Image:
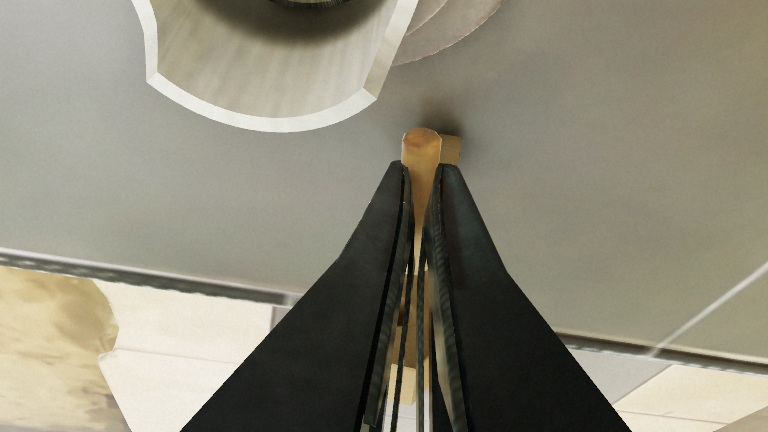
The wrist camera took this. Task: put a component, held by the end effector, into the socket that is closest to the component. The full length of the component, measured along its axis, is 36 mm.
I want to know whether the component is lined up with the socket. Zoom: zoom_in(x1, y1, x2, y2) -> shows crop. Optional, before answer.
zoom_in(320, 160, 520, 360)
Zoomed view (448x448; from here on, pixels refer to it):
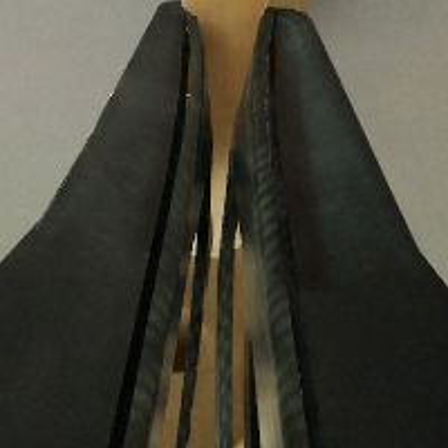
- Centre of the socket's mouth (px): (166, 337)
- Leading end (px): (208, 236)
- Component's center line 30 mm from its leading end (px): (224, 7)
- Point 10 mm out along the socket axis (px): (169, 288)
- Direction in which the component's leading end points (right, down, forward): [-0.01, 0.72, 0.69]
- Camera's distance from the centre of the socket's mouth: 13.3 cm
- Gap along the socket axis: 16 mm
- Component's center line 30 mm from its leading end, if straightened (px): (228, 27)
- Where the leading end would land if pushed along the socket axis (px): (199, 319)
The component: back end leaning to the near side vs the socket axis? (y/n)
No
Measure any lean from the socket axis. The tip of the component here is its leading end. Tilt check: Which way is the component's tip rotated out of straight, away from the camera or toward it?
The tip is rotated 5° toward the camera.
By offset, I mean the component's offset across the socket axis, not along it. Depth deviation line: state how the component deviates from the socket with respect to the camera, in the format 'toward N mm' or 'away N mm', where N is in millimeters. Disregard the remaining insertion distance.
away 3 mm
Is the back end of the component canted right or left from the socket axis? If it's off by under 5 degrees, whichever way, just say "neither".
neither
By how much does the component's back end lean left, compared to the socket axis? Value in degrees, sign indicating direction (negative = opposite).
1
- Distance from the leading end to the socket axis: 4 mm
